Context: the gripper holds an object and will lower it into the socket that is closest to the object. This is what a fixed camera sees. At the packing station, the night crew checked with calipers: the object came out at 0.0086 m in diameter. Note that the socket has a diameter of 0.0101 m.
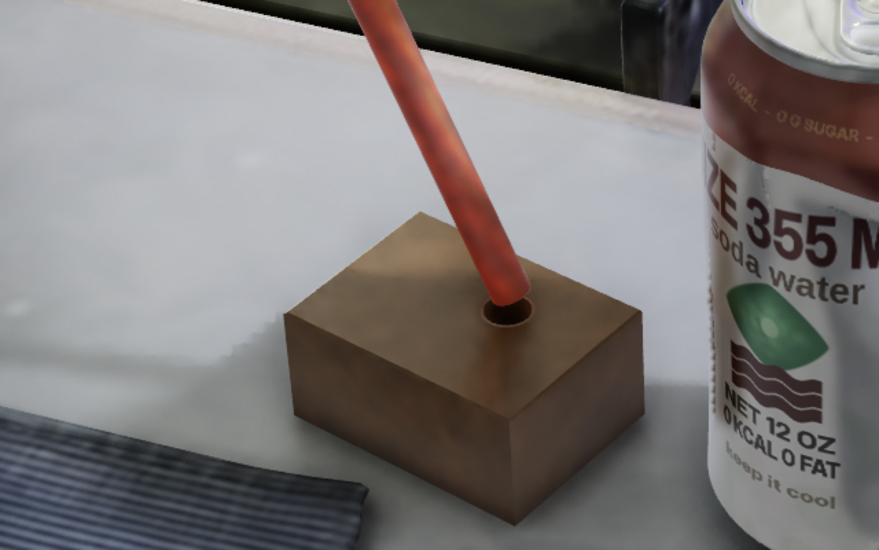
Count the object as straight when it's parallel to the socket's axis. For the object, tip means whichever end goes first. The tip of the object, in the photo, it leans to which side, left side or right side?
right
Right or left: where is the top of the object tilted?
left
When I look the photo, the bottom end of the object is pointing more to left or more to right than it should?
right
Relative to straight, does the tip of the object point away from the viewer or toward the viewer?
toward
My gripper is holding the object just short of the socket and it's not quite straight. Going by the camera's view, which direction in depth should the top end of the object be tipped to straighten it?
Toward the camera
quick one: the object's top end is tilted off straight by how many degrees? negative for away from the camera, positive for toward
-12.9°
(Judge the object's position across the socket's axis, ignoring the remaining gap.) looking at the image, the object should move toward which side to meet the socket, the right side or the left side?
the left side
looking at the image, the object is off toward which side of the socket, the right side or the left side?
the right side
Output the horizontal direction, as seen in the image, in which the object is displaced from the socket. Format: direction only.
right
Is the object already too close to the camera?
No
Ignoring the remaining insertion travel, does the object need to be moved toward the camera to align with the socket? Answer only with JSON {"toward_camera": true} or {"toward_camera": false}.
{"toward_camera": true}
